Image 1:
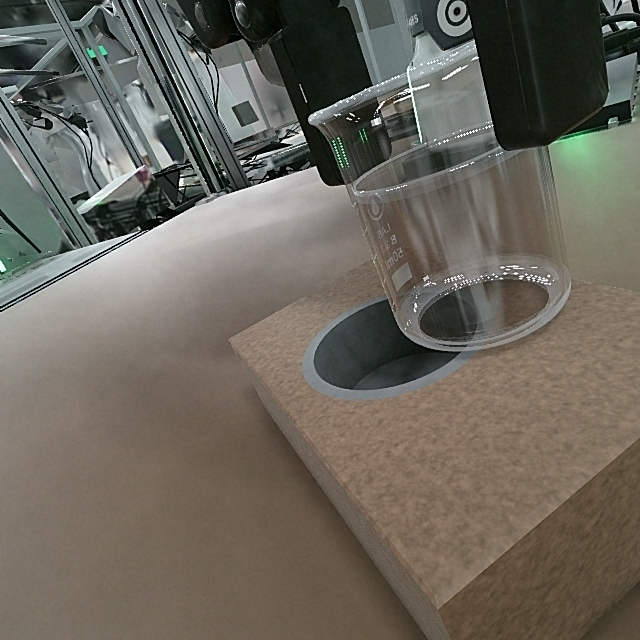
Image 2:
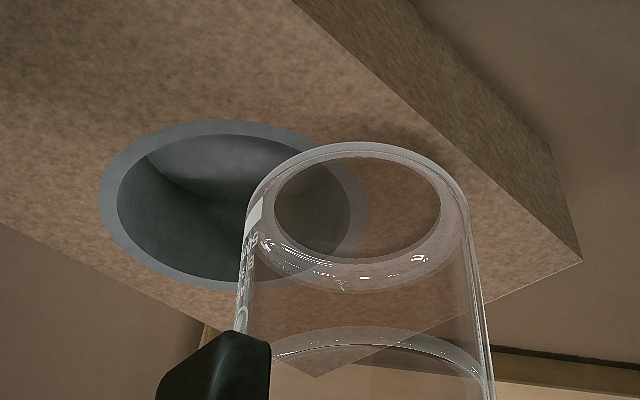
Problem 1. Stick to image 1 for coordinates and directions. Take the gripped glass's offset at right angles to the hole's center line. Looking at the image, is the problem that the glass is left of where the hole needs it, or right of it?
It's right of it.

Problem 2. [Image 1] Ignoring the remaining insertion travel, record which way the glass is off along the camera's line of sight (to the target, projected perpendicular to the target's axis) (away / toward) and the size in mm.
Toward, 1.6 mm

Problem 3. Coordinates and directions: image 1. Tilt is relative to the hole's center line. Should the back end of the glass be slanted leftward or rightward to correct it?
It should be slanted rightward.

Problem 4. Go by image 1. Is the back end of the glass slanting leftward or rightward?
It slants leftward.

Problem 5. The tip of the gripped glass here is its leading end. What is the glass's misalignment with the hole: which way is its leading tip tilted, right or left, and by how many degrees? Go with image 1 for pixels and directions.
Right, 2 degrees
